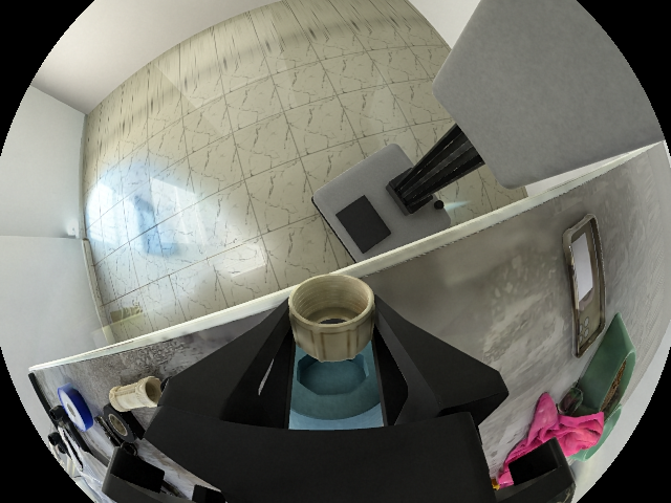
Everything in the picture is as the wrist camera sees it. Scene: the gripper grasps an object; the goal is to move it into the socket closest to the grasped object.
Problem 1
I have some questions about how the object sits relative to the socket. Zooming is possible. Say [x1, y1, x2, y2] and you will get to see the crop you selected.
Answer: [220, 240, 430, 450]
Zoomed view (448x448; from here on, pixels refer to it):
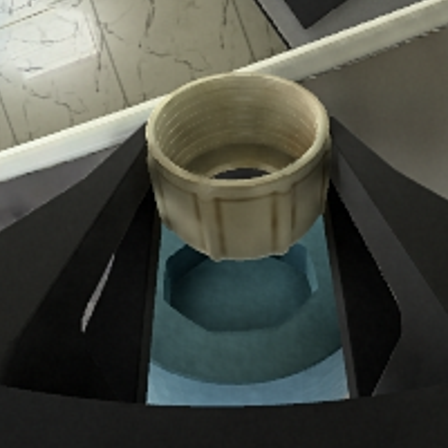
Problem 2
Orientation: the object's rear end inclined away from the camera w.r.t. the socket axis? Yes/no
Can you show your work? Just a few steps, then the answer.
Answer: If it were straight, the object would be seen about 53° from end-on
It's seen about 42° from end-on
Its rear end leans 53 - 42 = 11° toward the camera, so its leading end points away from the camera
Final answer: No
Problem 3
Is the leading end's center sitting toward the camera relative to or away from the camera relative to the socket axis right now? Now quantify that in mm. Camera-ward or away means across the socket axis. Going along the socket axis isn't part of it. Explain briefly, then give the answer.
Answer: Leading end at (243, 202), socket at (238, 274)
Gap along the axis ≈ 28.3 mm
Pushed straight in, it lands at (248, 284)
Its miss has a component of 10.7 px toward the camera
Scale that way ≈ 2.56 px/mm
Offset = 10.7 / 2.56 = 4.2 mm
Final answer: Toward, 4.2 mm
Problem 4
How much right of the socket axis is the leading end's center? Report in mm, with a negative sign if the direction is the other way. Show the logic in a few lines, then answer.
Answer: Leading end at (243, 202), socket at (238, 274)
Gap along the axis ≈ 28.3 mm
Pushed straight in, it lands at (248, 284)
Its miss has a component of 8.8 px right
Scale that way ≈ 3.73 px/mm
Offset = 8.8 / 3.73 = 2.4 mm
Final answer: 2.4
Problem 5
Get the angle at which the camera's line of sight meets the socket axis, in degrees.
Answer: 45°
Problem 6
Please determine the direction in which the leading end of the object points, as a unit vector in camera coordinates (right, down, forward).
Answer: [0.05, 0.88, 0.47]
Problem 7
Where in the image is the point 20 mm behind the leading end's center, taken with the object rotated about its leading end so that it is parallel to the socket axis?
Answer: (238, 129)
